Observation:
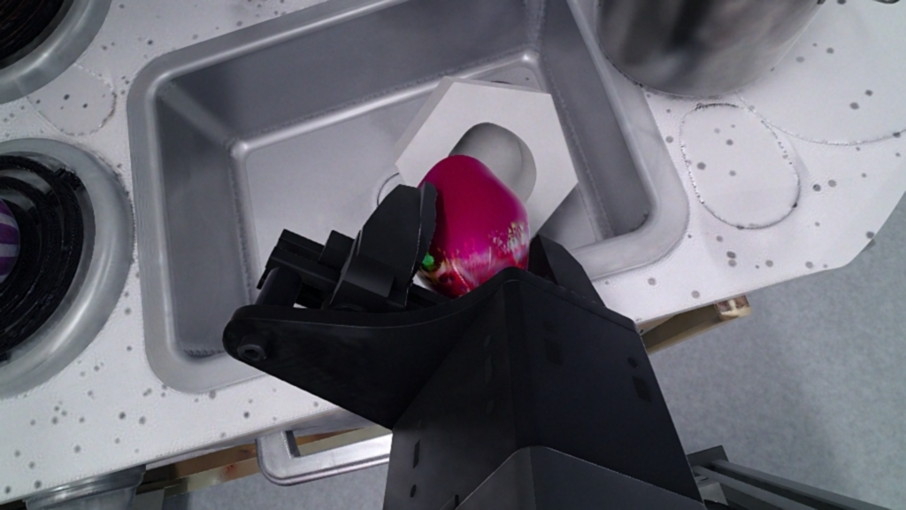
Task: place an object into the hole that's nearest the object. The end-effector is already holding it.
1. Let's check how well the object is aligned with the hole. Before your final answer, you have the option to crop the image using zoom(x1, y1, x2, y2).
zoom(230, 0, 590, 360)
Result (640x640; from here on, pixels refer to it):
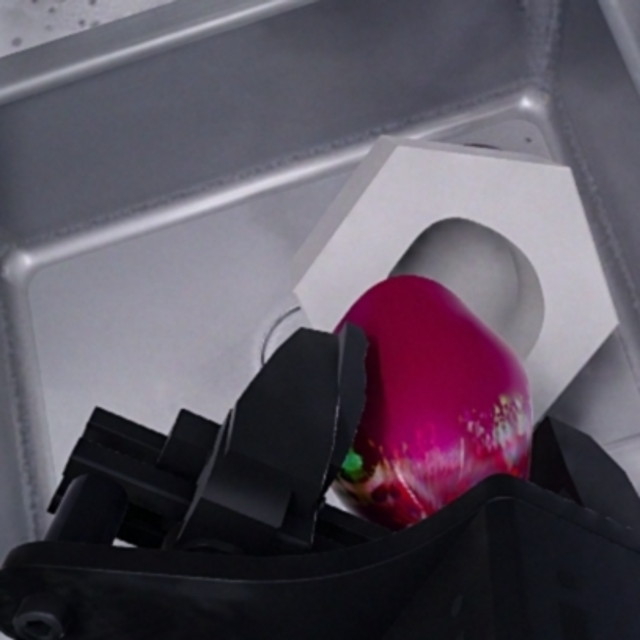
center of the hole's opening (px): (461, 308)
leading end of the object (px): (419, 382)
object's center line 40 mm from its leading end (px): (424, 509)
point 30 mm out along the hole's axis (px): (489, 342)
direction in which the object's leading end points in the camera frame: [0.00, -0.54, 0.84]
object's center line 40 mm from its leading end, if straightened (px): (462, 469)
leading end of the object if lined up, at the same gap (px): (525, 386)
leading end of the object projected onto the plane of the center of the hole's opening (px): (379, 304)
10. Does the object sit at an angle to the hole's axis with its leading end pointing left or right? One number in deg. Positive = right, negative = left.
8
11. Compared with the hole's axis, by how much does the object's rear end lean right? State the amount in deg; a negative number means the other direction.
-8
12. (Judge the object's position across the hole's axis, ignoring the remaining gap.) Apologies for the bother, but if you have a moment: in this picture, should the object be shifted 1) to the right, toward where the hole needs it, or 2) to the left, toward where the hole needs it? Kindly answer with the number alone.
1
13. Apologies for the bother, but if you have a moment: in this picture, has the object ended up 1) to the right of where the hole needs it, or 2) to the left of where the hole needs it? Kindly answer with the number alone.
2
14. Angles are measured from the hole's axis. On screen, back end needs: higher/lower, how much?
Higher, 10°
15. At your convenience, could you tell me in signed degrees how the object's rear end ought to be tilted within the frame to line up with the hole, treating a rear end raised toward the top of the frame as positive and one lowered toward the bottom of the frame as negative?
+10°
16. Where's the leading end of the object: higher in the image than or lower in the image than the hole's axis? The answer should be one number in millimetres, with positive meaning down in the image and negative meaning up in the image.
-1.7
